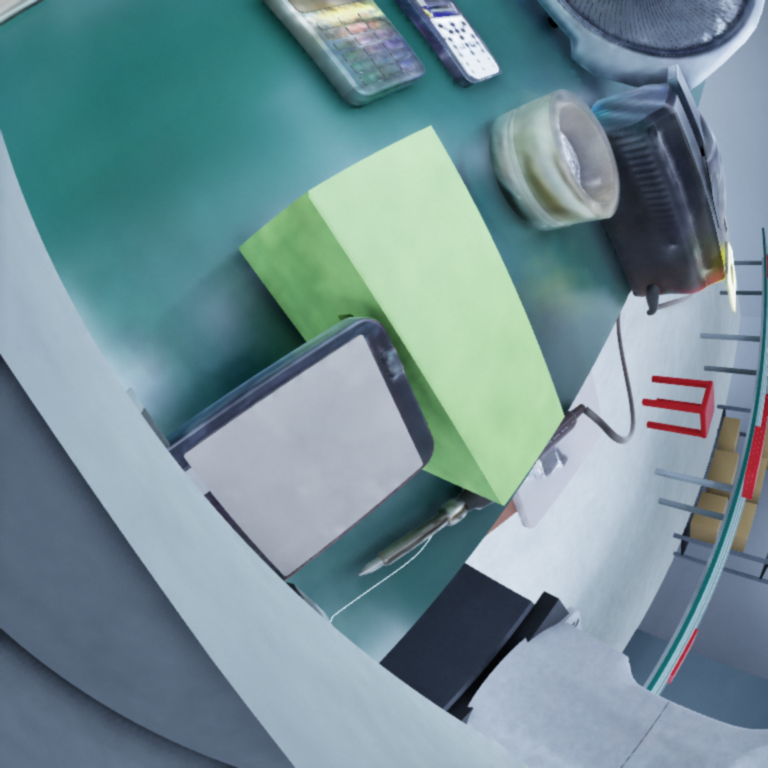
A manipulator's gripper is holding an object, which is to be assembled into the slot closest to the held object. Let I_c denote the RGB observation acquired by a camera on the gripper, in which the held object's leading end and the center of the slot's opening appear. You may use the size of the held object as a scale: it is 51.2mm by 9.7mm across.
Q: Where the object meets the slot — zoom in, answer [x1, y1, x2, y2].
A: [170, 160, 580, 570]
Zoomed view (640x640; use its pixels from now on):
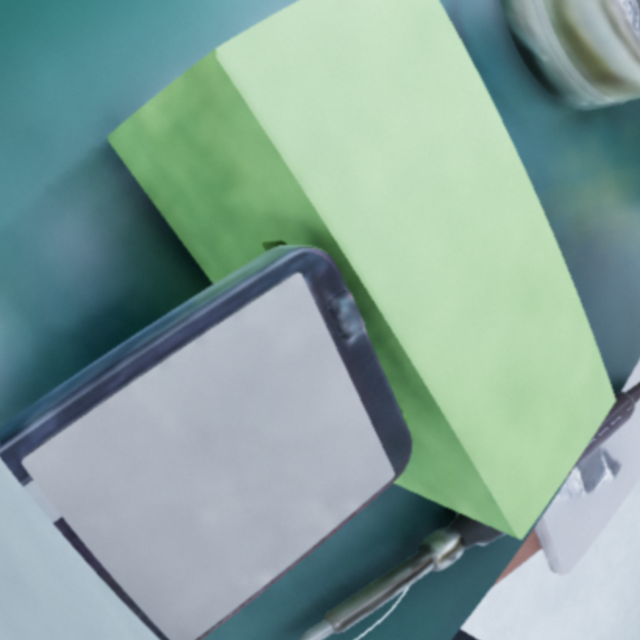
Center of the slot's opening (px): [344, 344]
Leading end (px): [369, 358]
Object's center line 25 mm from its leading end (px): [259, 441]
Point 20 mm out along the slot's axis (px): [277, 413]
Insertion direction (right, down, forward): [0.66, -0.67, 0.34]
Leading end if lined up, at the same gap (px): [330, 359]
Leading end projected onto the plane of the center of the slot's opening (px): [384, 341]
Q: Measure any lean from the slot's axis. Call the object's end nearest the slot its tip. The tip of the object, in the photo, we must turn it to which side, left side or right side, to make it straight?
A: left
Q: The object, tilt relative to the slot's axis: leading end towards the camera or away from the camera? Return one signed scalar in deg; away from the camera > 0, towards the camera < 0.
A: 3
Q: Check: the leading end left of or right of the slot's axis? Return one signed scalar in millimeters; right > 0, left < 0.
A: 5.2
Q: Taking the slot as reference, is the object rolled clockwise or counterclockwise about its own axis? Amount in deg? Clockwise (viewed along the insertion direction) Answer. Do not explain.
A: 1° clockwise
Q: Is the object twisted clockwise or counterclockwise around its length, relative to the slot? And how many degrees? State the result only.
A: 1° clockwise
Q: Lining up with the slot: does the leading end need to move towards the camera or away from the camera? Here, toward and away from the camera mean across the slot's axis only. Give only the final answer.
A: Away
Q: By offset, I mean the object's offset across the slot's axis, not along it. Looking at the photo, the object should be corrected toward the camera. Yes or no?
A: No
